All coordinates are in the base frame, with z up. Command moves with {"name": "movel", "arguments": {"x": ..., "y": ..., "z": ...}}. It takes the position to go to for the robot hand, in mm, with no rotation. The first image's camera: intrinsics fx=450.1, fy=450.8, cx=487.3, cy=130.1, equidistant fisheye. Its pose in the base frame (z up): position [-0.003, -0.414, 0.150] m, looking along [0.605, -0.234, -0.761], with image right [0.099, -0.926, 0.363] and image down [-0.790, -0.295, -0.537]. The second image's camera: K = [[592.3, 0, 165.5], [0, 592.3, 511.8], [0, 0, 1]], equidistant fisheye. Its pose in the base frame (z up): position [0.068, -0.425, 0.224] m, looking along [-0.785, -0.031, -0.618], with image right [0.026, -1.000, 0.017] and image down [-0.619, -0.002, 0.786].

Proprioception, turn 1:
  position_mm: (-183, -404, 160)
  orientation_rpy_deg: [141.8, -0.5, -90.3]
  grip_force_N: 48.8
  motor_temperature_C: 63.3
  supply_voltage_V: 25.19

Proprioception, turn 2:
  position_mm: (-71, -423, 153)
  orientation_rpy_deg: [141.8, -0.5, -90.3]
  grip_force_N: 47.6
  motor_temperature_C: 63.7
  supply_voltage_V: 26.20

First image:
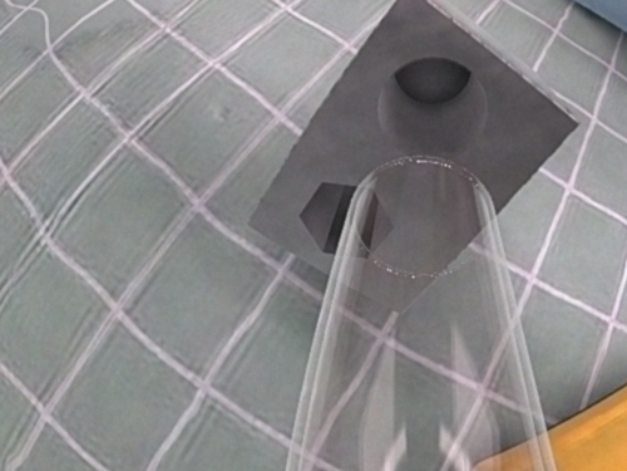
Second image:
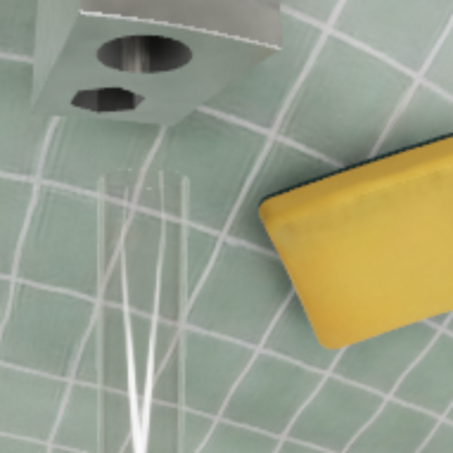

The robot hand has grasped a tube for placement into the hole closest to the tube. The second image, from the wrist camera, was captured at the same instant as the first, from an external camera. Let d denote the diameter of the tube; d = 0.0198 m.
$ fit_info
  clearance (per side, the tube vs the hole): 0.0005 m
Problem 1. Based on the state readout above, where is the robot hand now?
(-71, -423, 153)

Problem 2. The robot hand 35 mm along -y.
{"name": "movel", "arguments": {"x": -71, "y": -458, "z": 153}}

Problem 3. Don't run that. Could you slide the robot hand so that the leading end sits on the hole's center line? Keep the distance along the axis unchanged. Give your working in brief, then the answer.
Now at (-71, -423, 153)
Move by (3, 0, 5)
x: -71 + 3 = -68
y: -423 + 0 = -423
z: 153 + 5 = 158
=> {"name": "movel", "arguments": {"x": -68, "y": -423, "z": 158}}
